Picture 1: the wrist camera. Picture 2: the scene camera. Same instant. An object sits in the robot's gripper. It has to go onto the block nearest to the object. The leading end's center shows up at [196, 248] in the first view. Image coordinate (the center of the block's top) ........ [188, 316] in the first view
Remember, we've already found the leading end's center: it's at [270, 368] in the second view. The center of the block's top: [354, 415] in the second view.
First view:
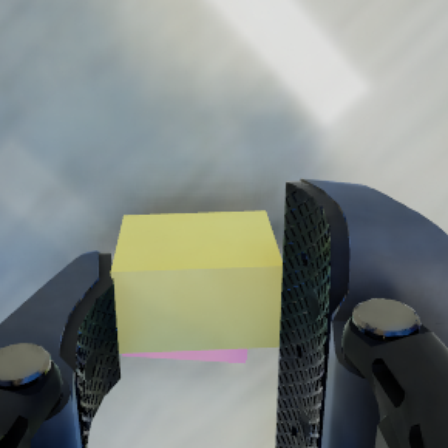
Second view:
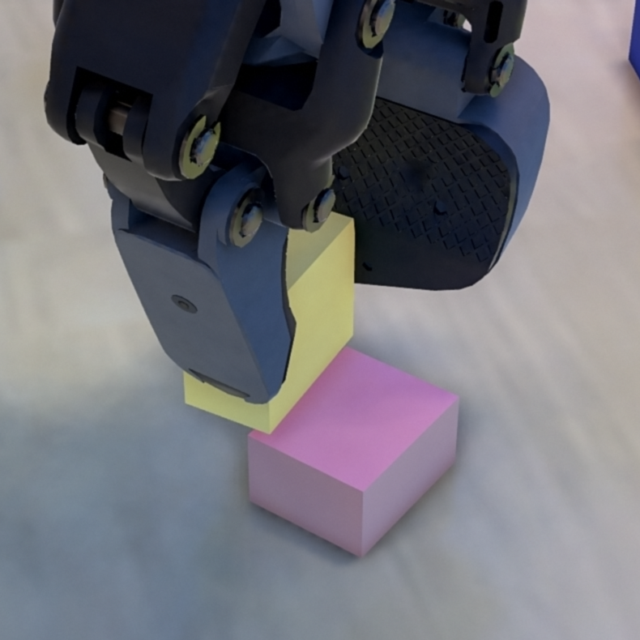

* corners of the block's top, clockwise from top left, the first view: [126, 265], [258, 274], [246, 363], [121, 356]
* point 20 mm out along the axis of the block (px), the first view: [188, 368]
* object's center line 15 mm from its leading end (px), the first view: [197, 281]
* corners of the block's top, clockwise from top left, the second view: [246, 435], [346, 345], [460, 396], [363, 492]
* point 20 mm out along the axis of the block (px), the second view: [355, 324]
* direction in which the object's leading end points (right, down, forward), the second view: [0.05, 0.76, 0.65]
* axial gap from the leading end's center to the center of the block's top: 2 mm
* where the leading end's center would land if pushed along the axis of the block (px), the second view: [270, 375]
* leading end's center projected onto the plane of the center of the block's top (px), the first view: [196, 245]

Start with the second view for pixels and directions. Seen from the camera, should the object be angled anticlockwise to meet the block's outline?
No

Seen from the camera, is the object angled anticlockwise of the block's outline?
Yes

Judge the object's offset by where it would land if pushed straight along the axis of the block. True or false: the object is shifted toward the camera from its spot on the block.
False

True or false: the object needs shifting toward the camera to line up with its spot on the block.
True

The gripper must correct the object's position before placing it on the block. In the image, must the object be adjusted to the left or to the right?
To the right

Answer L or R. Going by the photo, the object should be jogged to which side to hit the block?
R

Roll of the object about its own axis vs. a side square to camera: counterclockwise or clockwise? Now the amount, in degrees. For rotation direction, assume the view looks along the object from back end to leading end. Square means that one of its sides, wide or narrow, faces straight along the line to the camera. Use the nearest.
30° clockwise

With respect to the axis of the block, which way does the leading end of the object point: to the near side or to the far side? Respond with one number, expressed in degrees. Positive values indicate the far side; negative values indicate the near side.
0

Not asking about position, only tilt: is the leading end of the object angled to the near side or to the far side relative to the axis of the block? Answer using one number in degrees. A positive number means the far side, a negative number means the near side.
0
